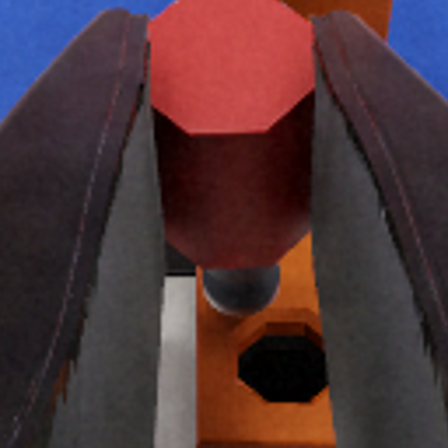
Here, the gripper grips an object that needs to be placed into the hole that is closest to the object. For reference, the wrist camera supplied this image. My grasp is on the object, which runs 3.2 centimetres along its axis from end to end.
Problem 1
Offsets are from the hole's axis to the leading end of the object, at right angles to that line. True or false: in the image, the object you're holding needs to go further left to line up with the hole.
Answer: False
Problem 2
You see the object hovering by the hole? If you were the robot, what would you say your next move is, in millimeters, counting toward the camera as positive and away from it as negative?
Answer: +4 mm
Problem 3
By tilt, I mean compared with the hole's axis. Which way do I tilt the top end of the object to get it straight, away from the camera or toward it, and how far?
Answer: Away from the camera, 9 degrees
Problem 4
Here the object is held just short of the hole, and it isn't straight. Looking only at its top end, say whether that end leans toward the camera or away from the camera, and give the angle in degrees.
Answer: Toward the camera, 9°
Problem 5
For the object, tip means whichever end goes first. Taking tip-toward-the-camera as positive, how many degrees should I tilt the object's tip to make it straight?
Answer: 9 degrees
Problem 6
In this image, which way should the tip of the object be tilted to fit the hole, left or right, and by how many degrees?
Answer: Left, 4 degrees
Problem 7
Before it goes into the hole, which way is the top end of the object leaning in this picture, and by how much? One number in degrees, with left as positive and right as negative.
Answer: 4°
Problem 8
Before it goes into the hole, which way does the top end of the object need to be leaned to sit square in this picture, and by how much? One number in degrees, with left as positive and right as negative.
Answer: -4°
